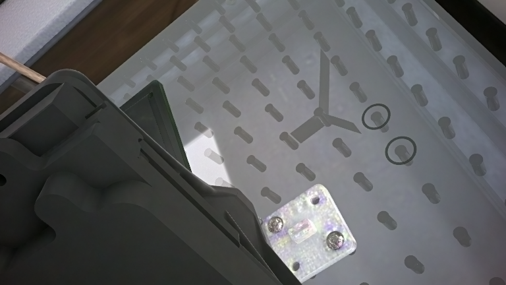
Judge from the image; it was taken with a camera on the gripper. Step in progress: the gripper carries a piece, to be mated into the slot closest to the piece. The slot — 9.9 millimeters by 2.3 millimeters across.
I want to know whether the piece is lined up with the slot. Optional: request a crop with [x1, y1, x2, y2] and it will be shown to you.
[240, 185, 340, 285]
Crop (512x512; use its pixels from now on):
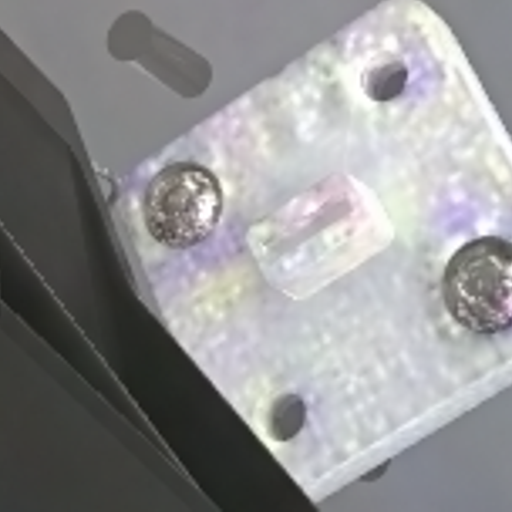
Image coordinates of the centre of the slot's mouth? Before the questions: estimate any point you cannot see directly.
(305, 227)
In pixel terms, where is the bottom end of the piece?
(104, 215)
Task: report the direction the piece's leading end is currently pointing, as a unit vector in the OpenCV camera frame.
[0.52, 0.42, 0.74]
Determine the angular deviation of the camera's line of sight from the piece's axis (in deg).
35°
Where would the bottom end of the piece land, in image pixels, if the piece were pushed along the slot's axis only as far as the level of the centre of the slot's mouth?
(268, 302)
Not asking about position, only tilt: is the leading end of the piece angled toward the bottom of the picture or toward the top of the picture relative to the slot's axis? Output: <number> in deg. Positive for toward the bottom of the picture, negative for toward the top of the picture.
1
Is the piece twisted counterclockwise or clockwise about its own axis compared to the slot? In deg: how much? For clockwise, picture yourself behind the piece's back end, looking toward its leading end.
counterclockwise, 9°
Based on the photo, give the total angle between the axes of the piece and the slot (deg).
2°
